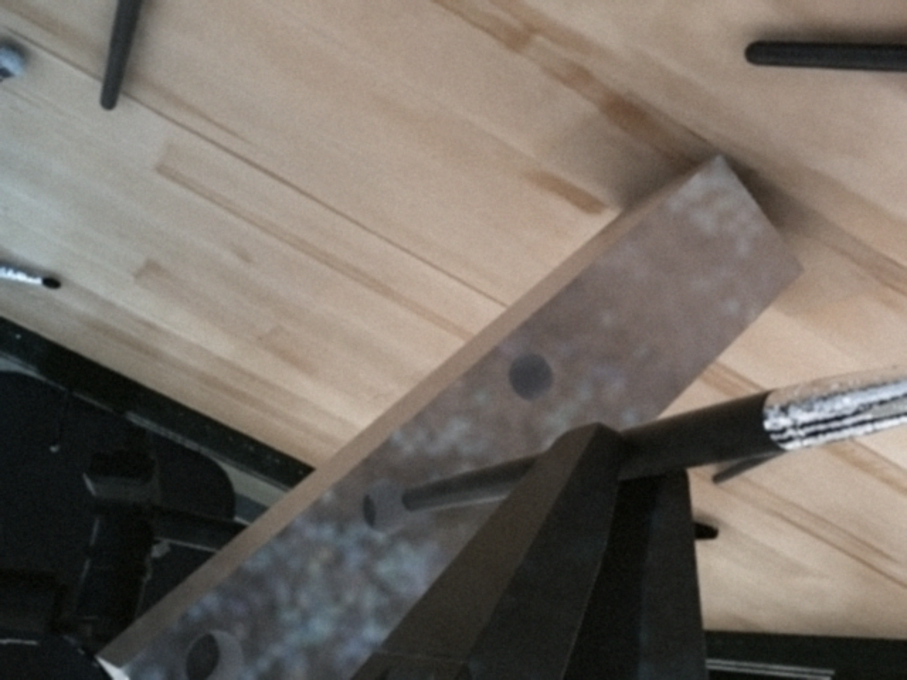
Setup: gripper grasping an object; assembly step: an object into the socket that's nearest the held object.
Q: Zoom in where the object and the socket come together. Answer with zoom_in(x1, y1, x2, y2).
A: zoom_in(320, 420, 470, 570)
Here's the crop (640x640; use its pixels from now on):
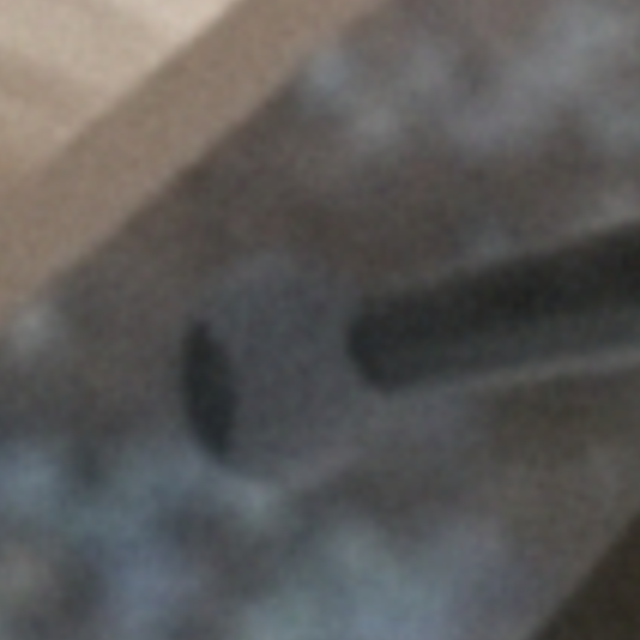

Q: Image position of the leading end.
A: (380, 344)

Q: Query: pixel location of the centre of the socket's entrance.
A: (283, 370)

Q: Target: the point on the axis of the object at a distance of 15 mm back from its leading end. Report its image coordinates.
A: (509, 316)

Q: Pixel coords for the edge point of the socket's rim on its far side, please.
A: (389, 347)

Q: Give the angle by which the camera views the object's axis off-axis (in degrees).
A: 21

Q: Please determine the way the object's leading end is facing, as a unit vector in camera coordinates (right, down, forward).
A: [-0.39, 0.21, 0.90]

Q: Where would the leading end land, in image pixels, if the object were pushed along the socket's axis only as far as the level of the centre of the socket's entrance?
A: (372, 346)

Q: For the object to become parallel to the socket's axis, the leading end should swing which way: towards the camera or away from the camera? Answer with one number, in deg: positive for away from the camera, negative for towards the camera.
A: 0

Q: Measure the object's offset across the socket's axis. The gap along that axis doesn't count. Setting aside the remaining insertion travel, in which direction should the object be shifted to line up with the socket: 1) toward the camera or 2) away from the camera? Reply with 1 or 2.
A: 1

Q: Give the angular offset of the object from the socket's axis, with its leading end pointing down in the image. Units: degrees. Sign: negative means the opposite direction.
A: 0

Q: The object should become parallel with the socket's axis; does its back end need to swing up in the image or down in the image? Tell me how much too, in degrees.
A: 0°
